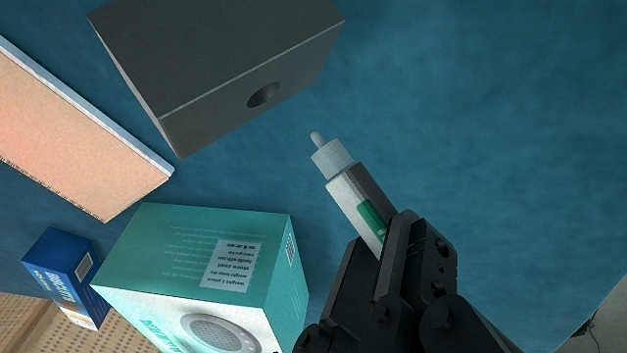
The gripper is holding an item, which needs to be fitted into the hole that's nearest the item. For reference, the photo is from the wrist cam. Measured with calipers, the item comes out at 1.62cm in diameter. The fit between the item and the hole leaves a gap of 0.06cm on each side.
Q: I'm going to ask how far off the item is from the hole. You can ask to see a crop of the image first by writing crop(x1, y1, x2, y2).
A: crop(210, 0, 540, 330)
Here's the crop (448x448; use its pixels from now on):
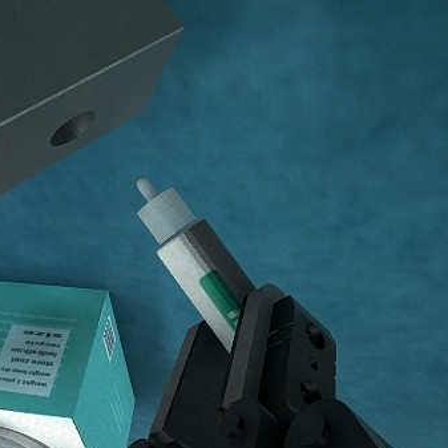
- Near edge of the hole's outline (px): [67, 121]
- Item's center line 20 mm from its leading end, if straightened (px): [181, 237]
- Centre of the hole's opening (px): [73, 128]
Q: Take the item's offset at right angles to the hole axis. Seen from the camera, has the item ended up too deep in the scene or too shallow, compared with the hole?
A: Too shallow
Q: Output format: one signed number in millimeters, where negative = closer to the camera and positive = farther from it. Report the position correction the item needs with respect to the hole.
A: 17.7
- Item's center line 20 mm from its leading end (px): [182, 237]
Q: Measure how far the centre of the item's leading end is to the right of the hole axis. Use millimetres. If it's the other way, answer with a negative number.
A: 7.2
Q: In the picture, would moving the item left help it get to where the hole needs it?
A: Yes
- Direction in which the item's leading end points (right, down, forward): [-0.58, -0.81, 0.07]
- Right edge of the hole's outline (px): [95, 112]
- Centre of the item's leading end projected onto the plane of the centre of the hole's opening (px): [80, 97]
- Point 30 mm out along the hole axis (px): [127, 205]
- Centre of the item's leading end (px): [139, 178]
